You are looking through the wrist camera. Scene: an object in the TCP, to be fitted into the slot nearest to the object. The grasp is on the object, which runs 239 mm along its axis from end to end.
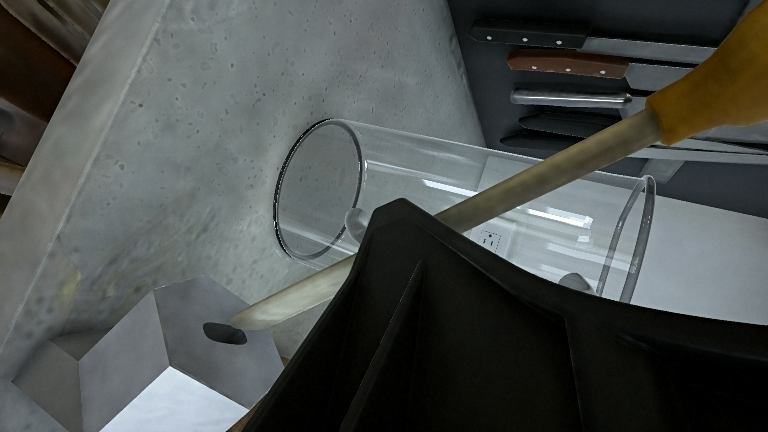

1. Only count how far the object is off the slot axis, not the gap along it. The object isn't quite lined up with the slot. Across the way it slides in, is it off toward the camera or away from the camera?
away

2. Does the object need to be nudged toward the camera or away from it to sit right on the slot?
Toward it

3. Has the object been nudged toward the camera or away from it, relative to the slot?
Away from it

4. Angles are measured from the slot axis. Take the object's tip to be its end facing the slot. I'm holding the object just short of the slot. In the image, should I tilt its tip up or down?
Down

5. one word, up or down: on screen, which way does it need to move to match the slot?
up

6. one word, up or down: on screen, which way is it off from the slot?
down

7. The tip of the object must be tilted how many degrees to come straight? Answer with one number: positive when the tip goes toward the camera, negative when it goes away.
+21.1°

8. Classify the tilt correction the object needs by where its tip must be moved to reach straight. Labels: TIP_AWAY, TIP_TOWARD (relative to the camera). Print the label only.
TIP_TOWARD

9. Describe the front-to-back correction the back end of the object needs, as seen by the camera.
Leaning away from the camera
